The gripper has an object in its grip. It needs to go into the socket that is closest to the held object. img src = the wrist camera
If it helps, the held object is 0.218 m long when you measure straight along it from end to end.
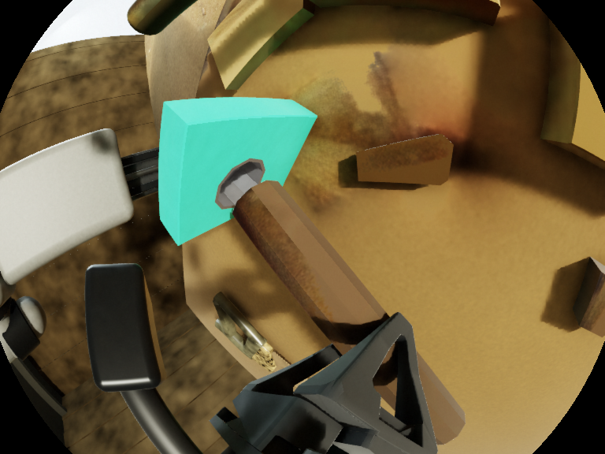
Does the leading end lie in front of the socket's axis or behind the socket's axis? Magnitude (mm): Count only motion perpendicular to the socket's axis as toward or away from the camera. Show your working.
Leading end at (256, 199), socket at (241, 184)
Gap along the axis ≈ 14.3 mm
Pushed straight in, it lands at (242, 186)
Its miss has a component of 1.3 px away from the viewer
Scale that way ≈ 0.76 px/mm
Offset = 1.3 / 0.76 = 1.7 mm
=> behind, 1.7 mm
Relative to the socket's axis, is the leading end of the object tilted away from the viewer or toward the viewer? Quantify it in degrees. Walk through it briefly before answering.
If it were straight, the object would be seen about 65° from end-on
It's seen about 65° from end-on
Its back end leans 65 - 65 = 0°
=> 0 degrees
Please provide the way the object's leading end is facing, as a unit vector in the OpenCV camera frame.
[-0.62, -0.76, 0.21]
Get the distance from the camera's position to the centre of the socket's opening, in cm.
14.6 cm
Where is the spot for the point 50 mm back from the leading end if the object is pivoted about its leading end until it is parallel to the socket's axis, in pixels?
(314, 255)
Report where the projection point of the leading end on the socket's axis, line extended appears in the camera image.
(255, 198)
